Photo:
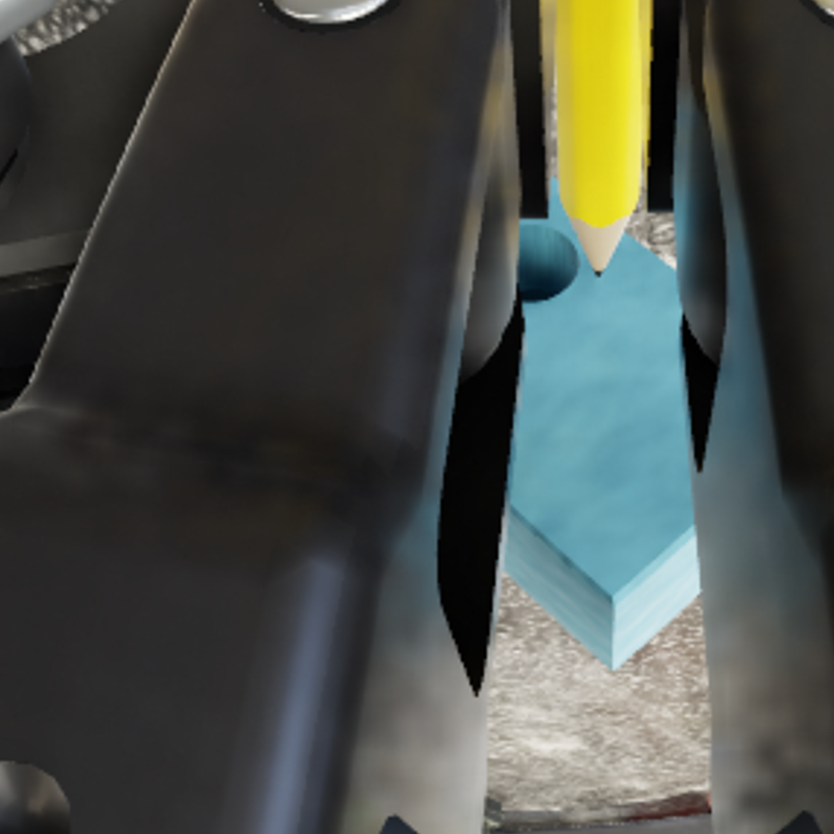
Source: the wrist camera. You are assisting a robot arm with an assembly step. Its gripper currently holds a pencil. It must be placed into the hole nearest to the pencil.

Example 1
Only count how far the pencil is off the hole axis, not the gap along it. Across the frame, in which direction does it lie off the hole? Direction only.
right
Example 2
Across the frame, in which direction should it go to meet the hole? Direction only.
left
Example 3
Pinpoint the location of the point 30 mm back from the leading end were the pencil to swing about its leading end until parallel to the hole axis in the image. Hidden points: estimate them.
(596, 78)
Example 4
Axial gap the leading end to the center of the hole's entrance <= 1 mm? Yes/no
Yes
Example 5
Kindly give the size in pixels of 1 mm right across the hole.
9.1
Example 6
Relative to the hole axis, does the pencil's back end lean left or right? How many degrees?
Right, 1 degree
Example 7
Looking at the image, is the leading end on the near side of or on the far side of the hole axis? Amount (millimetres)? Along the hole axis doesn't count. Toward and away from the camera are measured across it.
Near side, 3 mm
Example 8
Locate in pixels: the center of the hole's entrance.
(528, 262)
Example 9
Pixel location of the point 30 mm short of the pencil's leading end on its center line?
(599, 83)
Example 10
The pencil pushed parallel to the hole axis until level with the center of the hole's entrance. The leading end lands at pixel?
(598, 279)
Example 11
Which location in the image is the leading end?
(598, 276)
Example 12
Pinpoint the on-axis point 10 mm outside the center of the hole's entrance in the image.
(524, 205)
